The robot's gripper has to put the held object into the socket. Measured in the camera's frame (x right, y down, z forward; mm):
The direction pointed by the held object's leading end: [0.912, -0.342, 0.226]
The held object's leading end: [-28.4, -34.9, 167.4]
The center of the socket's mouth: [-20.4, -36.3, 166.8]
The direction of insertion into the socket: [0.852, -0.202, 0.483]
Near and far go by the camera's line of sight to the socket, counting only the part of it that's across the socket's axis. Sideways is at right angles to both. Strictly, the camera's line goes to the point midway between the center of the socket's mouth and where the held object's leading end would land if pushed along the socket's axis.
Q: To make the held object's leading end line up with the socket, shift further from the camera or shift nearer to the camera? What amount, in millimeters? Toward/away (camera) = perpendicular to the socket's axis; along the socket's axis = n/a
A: 4 mm nearer
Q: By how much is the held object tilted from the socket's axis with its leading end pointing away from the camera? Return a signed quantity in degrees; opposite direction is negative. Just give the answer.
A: -14
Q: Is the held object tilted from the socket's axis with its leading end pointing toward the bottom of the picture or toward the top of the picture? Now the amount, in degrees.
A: 11° up
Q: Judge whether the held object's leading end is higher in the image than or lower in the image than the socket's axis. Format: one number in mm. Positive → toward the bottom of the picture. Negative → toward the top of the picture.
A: 1
